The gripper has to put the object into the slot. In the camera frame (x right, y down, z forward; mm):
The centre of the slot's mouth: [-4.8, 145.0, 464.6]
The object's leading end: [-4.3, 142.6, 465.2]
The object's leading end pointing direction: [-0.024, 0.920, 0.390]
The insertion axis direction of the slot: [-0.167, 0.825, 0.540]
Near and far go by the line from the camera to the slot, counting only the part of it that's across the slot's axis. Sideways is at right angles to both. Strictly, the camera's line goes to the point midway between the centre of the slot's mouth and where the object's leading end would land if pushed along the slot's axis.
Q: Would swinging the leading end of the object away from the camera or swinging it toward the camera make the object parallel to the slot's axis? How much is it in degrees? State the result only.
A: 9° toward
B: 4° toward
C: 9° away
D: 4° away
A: C
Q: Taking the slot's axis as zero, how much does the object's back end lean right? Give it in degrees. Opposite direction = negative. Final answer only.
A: -10
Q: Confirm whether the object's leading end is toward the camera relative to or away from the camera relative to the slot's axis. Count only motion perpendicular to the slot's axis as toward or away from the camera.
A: Away
